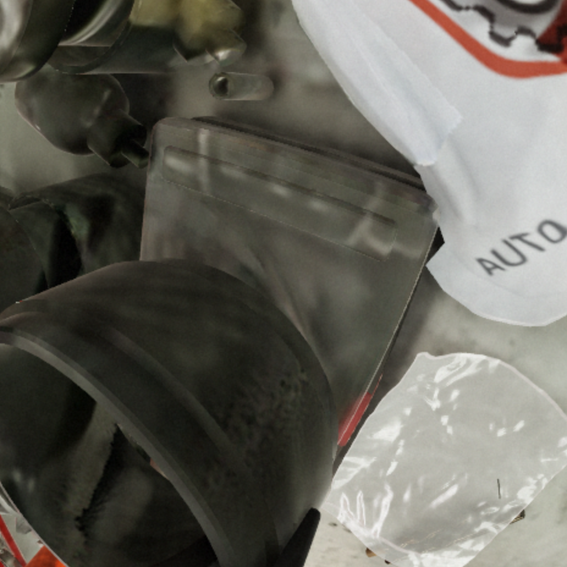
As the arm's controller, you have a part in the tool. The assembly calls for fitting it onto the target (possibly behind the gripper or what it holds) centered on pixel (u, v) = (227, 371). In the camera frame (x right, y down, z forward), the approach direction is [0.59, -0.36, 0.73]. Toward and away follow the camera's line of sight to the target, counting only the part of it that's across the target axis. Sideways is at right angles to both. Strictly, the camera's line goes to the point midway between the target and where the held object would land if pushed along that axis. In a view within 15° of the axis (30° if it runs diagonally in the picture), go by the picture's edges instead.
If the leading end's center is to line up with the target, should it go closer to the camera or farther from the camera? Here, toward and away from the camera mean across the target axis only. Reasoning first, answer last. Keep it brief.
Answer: Leading end at (192, 404), target at (227, 371)
Gap along the axis ≈ 41.1 mm
Pushed straight on, it lands at (244, 354)
Its miss has a component of 24.8 px closer to the camera
Scale that way ≈ 1.54 px/mm
Offset = 24.8 / 1.54 = 16.1 mm
So: Farther
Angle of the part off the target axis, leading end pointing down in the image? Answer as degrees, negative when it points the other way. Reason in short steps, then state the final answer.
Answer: Leading end at (192, 404)
50 mm back along its center line: (102, 480)
If it were straight, that would be at (101, 485)
The difference has a component of 3.1 px up in the image
At about 3.14 px/mm, that's 3.1 / 3.14 = 1.0 mm
Its back end leans asin(1.0 / 50) = 1° that way, so its leading end points down in the image
So: +1
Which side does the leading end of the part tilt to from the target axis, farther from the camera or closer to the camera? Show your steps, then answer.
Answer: Leading end at (192, 404)
50 mm back along its center line: (102, 480)
If it were straight, that would be at (101, 485)
The difference has a component of 3.3 px closer to the camera
At about 1.15 px/mm, that's 3.3 / 1.15 = 2.9 mm
Its back end leans asin(2.9 / 50) = 3° that way, so its leading end points farther from the camera
So: Farther
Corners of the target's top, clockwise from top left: (151, 126), (429, 215), (275, 533), (127, 438)
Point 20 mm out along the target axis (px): (203, 394)
